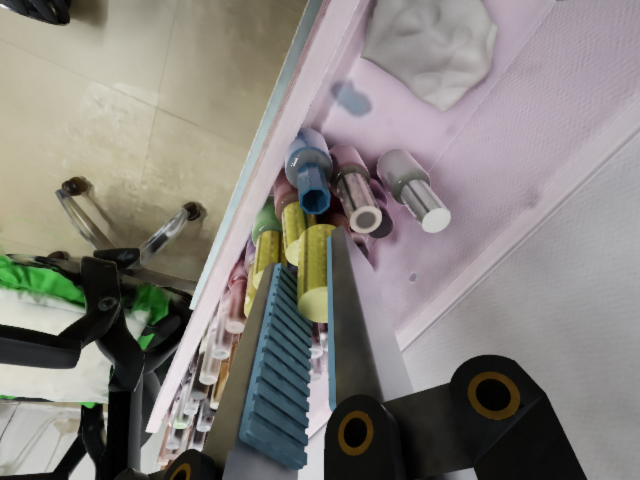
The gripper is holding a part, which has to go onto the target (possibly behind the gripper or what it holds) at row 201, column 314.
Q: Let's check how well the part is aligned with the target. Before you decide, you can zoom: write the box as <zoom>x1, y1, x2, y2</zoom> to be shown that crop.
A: <zoom>230, 170, 400, 340</zoom>
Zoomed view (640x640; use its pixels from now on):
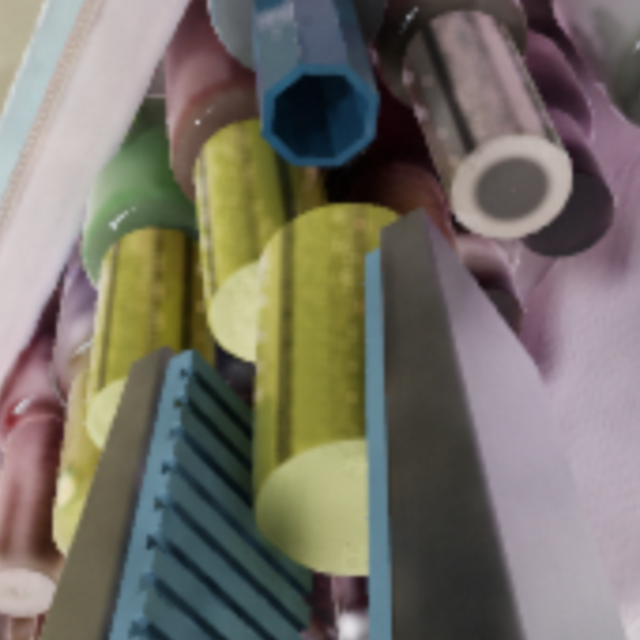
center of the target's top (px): (319, 116)
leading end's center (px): (348, 272)
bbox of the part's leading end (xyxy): [258, 200, 437, 338]
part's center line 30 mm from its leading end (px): (360, 471)
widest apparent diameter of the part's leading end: 179 px
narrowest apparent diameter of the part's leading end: 136 px
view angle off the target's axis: 29°
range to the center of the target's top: 15.0 cm
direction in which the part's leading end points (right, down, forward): [-0.03, -0.63, 0.77]
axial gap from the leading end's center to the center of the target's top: 26 mm
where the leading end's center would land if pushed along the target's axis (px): (328, 160)
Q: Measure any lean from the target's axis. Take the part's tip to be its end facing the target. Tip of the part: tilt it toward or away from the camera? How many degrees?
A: Away, 3°
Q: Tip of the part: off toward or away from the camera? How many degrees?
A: Toward, 3°
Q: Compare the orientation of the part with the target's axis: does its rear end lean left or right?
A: left
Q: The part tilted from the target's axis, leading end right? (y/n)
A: yes
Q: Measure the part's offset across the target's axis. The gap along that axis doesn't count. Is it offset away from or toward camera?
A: Away
